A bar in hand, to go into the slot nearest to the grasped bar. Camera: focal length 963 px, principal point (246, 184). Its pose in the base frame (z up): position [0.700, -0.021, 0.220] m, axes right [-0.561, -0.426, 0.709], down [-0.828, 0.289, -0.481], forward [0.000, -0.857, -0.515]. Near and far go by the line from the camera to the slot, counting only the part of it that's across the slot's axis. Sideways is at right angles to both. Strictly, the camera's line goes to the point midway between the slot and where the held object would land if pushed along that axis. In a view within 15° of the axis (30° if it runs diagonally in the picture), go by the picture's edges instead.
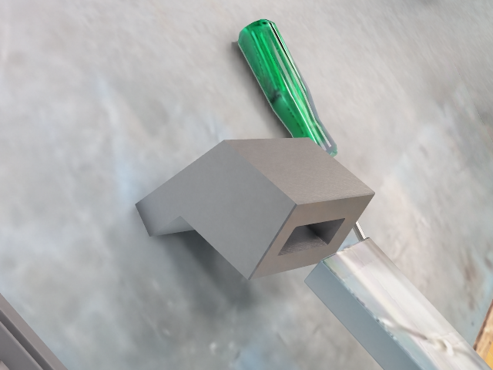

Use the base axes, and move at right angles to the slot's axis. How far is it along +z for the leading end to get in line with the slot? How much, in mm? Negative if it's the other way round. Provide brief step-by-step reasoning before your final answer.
Move toward the bottom of the picture ≈ 0.1 mm, along [-0.25, 0.49, -0.83]
Move to the far side ≈ 9.2 mm, along [-0.41, -0.83, -0.37]
z: 0.1 × -0.83 + 9.2 × -0.37 = -3.5 mm
Answer: -3.5

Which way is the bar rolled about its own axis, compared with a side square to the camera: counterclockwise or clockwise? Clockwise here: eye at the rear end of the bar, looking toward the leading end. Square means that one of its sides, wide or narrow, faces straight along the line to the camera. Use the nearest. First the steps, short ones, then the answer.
Across its leading end, its midline runs from (326, 267) to (345, 245)
Square to the camera, that would run from (323, 267) to (348, 245)
So it's rolled about 31° counterclockwise
Answer: Counterclockwise

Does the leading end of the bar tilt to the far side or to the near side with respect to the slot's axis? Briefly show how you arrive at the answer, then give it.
Leading end at (335, 256)
30 mm back along its center line: (394, 320)
If it were straight, that would be at (399, 313)
The difference has a component of 2.1 px to the far side
At about 0.68 px/mm, that's 2.1 / 0.68 = 3.1 mm
Its rear end leans asin(3.1 / 30) = 6° that way, so its leading end points to the near side
Answer: Near side

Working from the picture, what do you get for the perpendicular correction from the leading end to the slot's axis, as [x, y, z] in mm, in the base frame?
[-3.7, -7.6, -3.5]

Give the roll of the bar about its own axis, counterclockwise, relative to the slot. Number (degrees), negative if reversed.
6

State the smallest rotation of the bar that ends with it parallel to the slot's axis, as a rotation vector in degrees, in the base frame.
[1, 8, -3]

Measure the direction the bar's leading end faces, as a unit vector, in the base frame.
[0.94, -0.21, -0.28]

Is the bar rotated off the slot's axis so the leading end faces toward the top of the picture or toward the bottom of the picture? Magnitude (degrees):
Up, 6 degrees

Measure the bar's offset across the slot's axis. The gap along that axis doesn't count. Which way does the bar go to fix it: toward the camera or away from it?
Away from the camera, 9.2 mm.

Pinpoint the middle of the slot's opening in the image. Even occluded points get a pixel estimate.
(312, 236)

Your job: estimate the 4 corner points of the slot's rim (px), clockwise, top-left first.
(295, 226), (345, 217), (328, 245), (276, 256)

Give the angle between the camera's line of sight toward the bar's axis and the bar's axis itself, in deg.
78 degrees

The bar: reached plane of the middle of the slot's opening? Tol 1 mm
No

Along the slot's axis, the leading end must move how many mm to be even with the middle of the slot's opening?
14.8 mm

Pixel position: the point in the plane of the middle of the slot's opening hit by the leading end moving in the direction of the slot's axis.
(306, 230)
